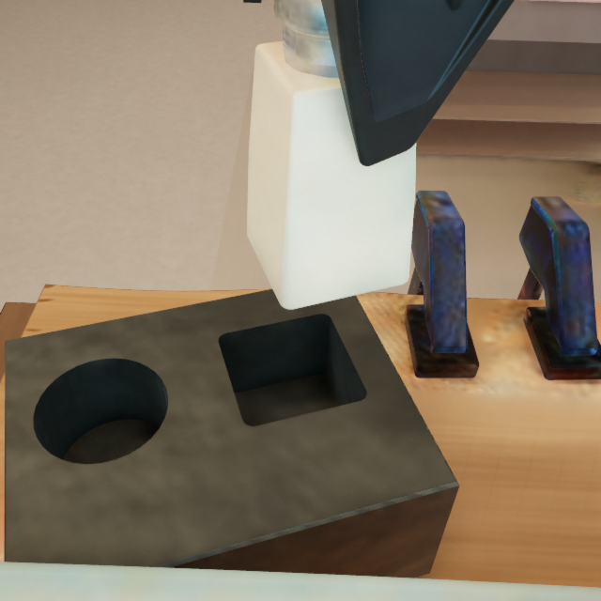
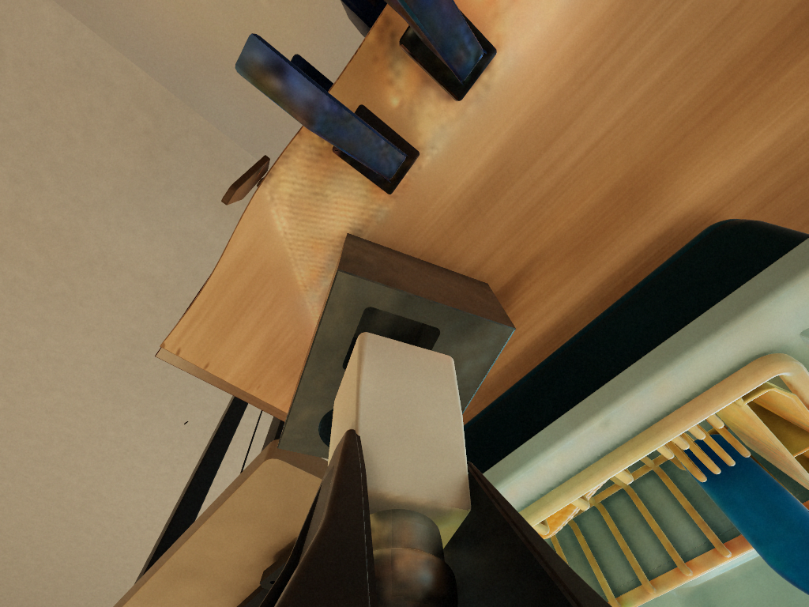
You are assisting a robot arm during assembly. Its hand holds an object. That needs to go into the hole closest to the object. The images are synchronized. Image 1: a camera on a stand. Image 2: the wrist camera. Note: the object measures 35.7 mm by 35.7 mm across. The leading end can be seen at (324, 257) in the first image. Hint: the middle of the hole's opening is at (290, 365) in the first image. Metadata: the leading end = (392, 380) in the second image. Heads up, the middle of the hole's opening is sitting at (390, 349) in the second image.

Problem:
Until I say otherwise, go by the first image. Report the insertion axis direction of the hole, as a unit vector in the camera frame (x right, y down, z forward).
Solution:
[-0.02, 0.73, 0.69]

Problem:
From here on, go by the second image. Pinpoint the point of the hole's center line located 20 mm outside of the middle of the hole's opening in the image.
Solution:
(391, 376)

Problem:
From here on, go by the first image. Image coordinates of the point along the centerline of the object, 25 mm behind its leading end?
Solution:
(328, 179)

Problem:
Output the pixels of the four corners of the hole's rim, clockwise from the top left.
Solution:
(216, 335), (328, 312), (370, 398), (245, 428)

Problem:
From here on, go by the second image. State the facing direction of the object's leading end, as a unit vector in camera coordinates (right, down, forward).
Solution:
[-0.04, -0.46, 0.89]

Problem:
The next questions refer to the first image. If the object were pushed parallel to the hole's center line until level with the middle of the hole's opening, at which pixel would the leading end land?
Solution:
(319, 348)

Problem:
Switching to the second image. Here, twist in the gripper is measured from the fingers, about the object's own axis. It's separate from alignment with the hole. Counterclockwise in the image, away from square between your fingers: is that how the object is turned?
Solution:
Yes

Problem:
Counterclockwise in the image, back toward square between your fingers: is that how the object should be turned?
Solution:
No

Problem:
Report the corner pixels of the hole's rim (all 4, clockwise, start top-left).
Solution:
(365, 305), (442, 329), (411, 388), (340, 369)

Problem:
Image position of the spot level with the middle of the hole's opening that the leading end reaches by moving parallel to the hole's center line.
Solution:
(390, 328)

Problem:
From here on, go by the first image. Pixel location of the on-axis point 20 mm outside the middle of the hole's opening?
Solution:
(290, 318)

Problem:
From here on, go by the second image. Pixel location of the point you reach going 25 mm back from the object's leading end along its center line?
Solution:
(393, 433)

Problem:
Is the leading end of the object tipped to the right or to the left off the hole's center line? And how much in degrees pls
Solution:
1.3° right

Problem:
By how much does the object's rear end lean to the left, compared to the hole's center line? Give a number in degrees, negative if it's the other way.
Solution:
1.3

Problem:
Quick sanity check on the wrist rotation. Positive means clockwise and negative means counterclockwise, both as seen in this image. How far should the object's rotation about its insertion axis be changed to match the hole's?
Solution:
1.6°

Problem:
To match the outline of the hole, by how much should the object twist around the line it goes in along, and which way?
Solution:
Clockwise, 1.6°.

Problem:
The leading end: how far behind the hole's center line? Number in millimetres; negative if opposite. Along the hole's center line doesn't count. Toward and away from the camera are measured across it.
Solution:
-11.7

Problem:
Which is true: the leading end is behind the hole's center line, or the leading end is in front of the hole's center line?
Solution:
in front

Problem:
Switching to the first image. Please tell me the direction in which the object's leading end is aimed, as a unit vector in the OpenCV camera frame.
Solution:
[-0.01, 0.74, 0.67]

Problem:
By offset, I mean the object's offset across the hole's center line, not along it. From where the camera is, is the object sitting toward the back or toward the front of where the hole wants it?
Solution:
back

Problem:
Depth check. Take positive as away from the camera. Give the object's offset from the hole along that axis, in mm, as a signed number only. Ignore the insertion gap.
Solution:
+7.7
